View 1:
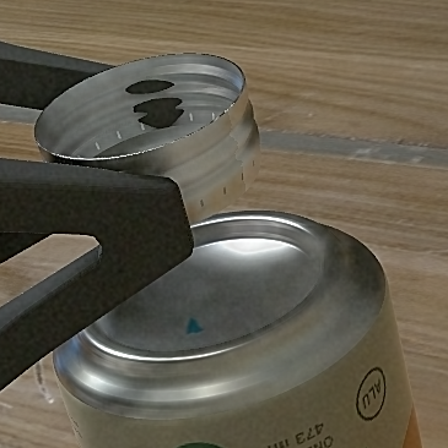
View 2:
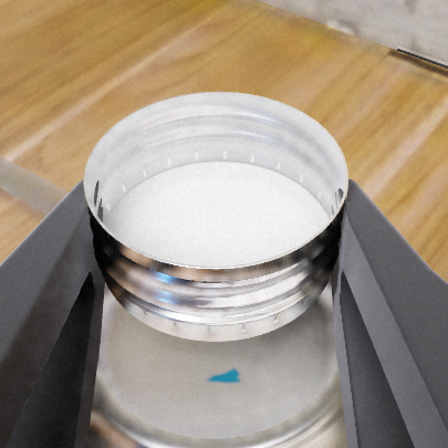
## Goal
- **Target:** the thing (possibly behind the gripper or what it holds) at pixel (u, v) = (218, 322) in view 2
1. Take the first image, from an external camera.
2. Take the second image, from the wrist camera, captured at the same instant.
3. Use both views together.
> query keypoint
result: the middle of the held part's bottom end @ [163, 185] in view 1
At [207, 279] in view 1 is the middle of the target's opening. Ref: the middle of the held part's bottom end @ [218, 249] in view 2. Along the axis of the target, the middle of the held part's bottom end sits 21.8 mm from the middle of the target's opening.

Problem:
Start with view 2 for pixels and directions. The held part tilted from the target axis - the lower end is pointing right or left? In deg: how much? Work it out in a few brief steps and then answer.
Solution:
Lower end at [218, 249]
10 mm back along its center line: [217, 203]
If it were straight, that would be at [215, 204]
The difference has a component of 1.5 px right
At about 6.6 px/mm, that's 1.5 / 6.6 = 0.2 mm
Its rear end leans asin(0.2 / 10) = 1° that way, so its lower end points left
Final answer: 1 deg left

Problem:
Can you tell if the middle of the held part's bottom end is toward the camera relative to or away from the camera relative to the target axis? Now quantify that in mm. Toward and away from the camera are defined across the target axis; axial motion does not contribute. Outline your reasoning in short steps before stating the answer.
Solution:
View 2: lower end at [218, 249], target at [218, 322]
View 1: lower end at [163, 185], target at [207, 279]
Let g be the gap along the axis, d the offset away from view 2's camera, and s the offset to the right in view 2
s ≈ 0.6 mm
In view 2 it looks 11.4 mm out along the axis: 0.62 g + 0.79 d = 11.4
In view 1 it looks 18.7 mm out along the axis: 0.87 g - 0.05 d - 0.5 s = 18.7
Solving: g = 21.7 mm, d = -2.6 mm
Final answer: 2.6 mm toward
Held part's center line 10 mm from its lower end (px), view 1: [149, 137]
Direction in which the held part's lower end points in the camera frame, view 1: [0.23, 0.83, 0.51]
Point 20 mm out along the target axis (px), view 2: [213, 244]
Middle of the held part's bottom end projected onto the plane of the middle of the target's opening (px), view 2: [222, 335]
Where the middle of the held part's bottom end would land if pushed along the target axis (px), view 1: [193, 284]

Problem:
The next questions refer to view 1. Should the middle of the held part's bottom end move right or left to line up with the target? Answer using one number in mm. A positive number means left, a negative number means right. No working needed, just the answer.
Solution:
-2.8

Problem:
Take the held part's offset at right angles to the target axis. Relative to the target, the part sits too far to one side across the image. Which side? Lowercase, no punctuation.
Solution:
left
